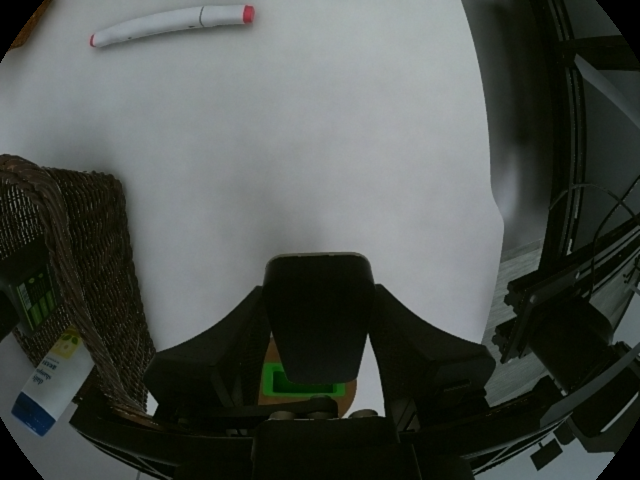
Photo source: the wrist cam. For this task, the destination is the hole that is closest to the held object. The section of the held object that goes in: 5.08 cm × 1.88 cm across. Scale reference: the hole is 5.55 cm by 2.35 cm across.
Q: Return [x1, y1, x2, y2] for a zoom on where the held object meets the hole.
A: [210, 240, 410, 440]
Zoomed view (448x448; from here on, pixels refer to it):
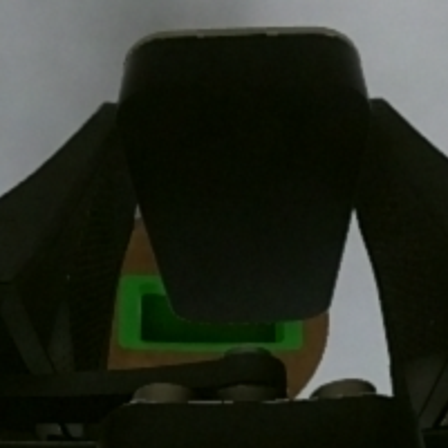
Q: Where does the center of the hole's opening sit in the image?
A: (211, 314)
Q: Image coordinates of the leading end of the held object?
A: (250, 300)
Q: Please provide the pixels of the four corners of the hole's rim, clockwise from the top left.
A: (138, 282), (282, 285), (285, 342), (136, 341)
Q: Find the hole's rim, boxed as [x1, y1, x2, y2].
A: [136, 282, 285, 342]
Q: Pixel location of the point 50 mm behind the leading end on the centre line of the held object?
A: (248, 225)
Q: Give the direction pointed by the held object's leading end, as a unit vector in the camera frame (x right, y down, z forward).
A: [0.02, 0.81, 0.58]
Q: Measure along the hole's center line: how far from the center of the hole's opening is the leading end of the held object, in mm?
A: Can't tell exactly when looking along the axis: probably 25 to 49 mm. A look from the side would settle it.
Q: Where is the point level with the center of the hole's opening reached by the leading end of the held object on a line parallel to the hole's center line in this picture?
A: (241, 315)
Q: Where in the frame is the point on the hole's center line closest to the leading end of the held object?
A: (216, 299)
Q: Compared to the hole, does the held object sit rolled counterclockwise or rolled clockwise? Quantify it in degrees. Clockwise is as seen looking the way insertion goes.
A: clockwise, 1.1°
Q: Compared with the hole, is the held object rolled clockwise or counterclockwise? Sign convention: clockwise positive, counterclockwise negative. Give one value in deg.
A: 1.1
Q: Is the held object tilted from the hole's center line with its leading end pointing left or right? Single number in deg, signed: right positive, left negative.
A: 7.7
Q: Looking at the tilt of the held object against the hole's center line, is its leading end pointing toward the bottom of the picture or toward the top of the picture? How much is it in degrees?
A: down, 11.9°
